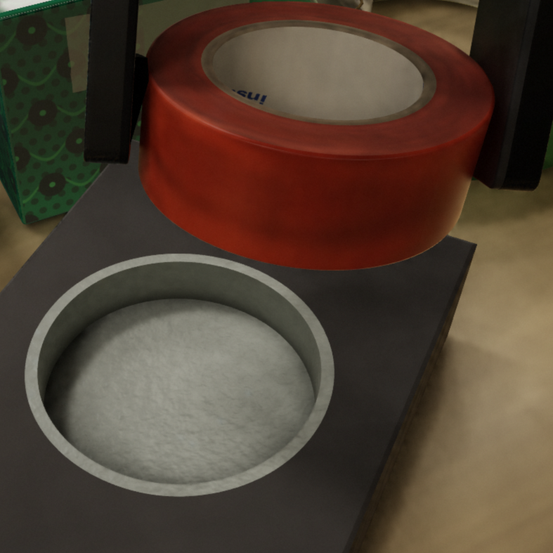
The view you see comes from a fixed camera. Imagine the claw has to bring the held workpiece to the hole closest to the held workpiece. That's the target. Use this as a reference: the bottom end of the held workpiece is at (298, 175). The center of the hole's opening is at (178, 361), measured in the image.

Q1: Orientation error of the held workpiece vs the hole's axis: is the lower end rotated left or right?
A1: Left

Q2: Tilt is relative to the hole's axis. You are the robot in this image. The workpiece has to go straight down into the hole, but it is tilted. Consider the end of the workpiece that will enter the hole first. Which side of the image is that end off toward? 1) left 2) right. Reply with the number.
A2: 1

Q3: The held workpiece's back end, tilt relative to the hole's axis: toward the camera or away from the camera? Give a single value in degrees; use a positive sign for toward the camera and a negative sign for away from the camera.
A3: -9

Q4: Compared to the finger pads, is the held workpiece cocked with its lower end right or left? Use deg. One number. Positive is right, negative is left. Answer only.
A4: 0

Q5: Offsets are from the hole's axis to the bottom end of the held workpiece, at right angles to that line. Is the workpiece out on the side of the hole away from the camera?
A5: Yes
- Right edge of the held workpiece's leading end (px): (461, 191)
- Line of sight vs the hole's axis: 39°
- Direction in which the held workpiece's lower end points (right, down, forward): [-0.05, 0.77, 0.63]
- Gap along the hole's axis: 39.4 mm
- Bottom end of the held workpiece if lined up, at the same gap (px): (179, 207)
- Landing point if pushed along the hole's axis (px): (279, 330)
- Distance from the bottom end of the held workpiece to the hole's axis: 21.3 mm
